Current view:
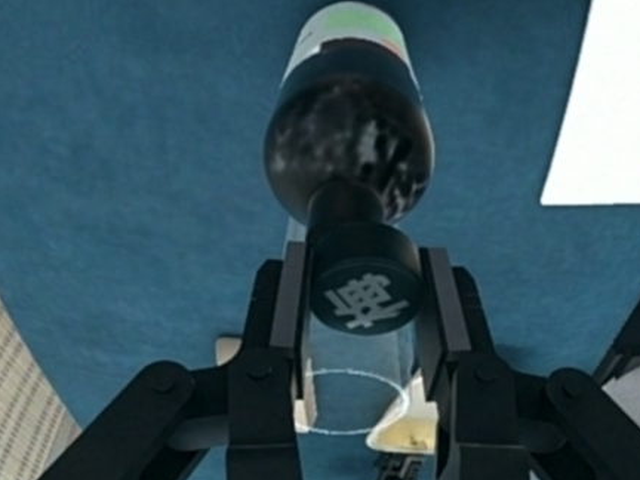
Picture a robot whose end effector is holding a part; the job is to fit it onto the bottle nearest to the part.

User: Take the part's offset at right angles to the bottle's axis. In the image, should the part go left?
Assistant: Yes
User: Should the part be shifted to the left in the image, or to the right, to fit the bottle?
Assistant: It should be shifted to the left.
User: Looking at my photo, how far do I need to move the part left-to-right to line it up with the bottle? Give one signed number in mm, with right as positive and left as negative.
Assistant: -5.3 mm
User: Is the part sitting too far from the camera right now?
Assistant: No
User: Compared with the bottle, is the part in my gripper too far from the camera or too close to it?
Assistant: It's too close to the camera.
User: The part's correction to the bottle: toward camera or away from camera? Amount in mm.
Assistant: Away from camera, 1.8 mm.
